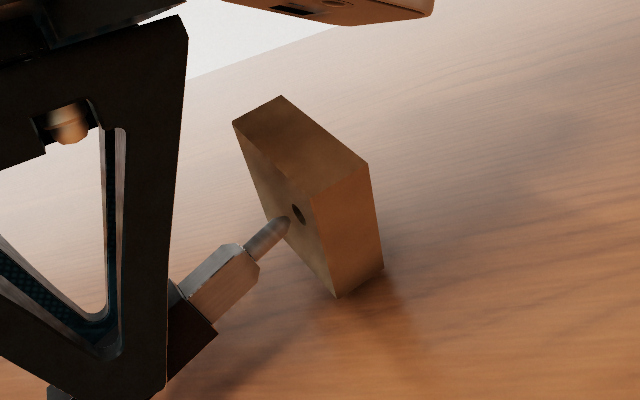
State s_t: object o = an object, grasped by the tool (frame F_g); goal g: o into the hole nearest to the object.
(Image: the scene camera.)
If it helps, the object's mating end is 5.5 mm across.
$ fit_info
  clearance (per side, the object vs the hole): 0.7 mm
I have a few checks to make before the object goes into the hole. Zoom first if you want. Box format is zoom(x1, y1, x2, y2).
zoom(190, 160, 340, 310)
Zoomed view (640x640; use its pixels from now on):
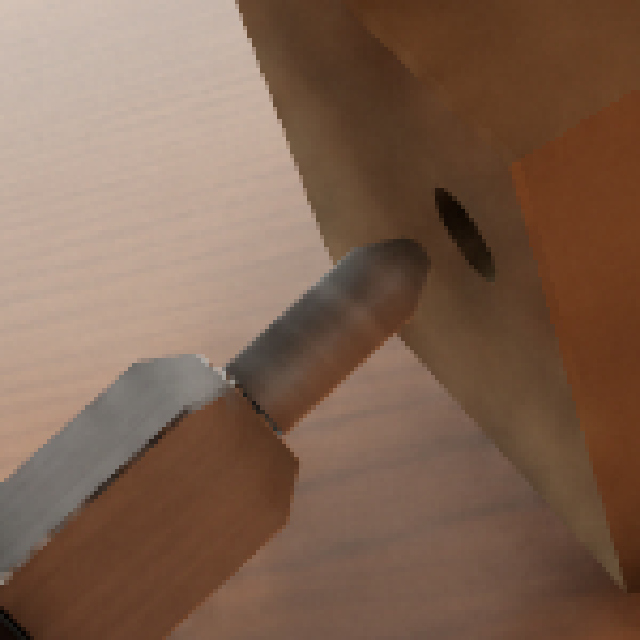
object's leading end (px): (420,248)
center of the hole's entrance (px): (465,234)
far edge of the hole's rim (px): (453,241)
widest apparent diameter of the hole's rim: 111 px
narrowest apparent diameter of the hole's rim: 27 px
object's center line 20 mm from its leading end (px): (173,476)
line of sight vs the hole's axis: 76 degrees
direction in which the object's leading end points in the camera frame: [0.72, -0.66, 0.21]
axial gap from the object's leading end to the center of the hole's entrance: 3.2 mm
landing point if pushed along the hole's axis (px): (463,222)
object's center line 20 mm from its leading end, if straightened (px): (134,423)

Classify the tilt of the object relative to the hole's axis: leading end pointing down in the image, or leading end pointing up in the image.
up

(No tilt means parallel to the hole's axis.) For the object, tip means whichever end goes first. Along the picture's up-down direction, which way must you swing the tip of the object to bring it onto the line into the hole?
Downward

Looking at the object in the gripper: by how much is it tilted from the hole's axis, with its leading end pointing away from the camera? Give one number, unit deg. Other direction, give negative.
-4

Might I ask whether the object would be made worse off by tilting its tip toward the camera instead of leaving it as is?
Yes

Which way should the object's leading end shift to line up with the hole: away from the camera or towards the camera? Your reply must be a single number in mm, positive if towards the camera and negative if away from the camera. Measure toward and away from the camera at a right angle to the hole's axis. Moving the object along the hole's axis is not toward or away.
-1.4
